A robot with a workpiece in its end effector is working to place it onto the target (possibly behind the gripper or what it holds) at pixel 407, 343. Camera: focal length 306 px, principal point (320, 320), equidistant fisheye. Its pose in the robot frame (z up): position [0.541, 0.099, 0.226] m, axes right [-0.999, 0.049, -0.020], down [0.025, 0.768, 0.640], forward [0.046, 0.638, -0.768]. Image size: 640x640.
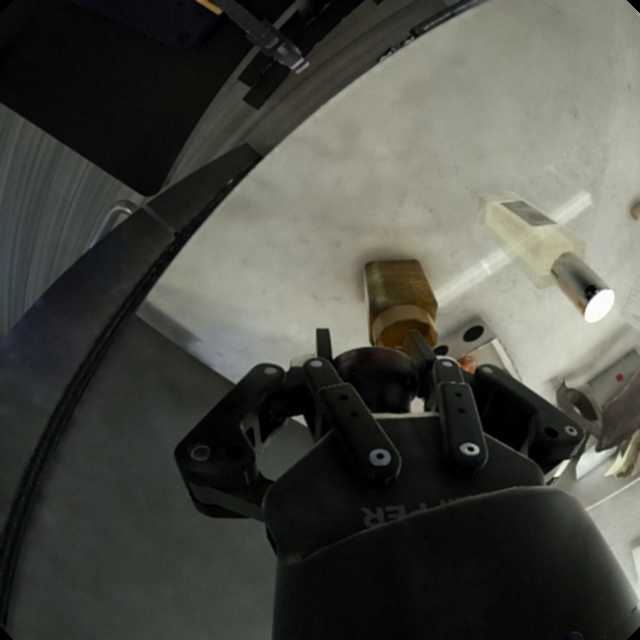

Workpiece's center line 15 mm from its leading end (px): (371, 396)
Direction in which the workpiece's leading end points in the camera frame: [0.07, -0.69, 0.72]
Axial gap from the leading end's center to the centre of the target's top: 2.6 cm
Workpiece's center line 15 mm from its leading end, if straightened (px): (373, 395)
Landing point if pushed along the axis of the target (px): (366, 336)
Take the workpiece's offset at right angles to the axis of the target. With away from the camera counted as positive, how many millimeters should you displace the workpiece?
12 mm
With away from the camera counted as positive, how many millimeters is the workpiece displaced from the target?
-12 mm
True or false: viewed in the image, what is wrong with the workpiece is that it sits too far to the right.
False
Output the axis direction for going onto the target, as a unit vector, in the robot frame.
[0.00, 0.00, -1.00]
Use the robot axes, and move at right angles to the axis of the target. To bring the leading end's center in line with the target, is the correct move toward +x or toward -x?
-x
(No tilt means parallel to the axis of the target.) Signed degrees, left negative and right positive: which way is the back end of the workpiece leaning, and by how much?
-4°
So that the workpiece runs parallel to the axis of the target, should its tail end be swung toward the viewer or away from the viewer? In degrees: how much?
3° toward
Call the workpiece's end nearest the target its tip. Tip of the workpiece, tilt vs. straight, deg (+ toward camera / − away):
3°
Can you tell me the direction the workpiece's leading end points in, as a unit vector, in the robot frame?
[-0.05, -0.07, -1.00]
